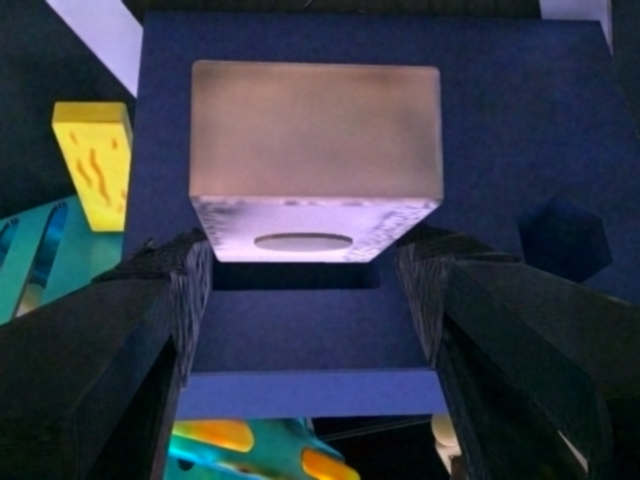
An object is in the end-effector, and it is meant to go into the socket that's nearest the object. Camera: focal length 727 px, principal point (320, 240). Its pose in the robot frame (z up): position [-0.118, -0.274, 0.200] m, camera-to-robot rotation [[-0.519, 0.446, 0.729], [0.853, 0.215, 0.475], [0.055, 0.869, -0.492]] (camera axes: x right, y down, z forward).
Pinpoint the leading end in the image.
(294, 218)
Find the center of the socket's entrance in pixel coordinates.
(292, 241)
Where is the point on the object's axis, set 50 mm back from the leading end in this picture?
(308, 167)
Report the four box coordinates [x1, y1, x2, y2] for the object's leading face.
[217, 174, 370, 262]
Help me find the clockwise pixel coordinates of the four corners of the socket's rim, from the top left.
(208, 196), (371, 196), (381, 288), (205, 290)
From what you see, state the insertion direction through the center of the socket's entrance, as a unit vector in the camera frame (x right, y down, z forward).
[-0.08, 0.50, 0.87]
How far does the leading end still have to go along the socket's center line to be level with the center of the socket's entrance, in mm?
6.5 mm
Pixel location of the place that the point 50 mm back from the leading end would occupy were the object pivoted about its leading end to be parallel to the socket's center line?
(306, 74)
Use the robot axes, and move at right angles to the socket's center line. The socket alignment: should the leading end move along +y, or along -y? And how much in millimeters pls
-y, 0.3 mm
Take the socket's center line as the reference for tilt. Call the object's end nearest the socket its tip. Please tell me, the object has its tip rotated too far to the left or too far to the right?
Too far to the left.
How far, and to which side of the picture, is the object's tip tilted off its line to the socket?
2° to the left
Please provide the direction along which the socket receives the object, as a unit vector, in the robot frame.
[0.89, 0.45, 0.00]
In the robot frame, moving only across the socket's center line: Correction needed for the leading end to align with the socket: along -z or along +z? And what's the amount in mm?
+z, 2.6 mm
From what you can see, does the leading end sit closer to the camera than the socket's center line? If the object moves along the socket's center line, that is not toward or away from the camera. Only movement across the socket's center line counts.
No
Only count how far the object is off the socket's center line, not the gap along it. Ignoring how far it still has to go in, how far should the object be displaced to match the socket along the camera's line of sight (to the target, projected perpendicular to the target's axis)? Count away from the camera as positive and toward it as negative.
-2.6 mm
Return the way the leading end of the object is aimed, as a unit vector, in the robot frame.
[0.83, 0.43, -0.36]
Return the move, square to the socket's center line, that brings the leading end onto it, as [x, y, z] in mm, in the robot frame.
[0.1, -0.3, 2.6]
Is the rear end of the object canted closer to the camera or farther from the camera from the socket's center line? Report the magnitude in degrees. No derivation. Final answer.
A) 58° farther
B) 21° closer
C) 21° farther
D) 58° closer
B
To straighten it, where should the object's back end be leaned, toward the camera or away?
It should be leaned away from the camera.
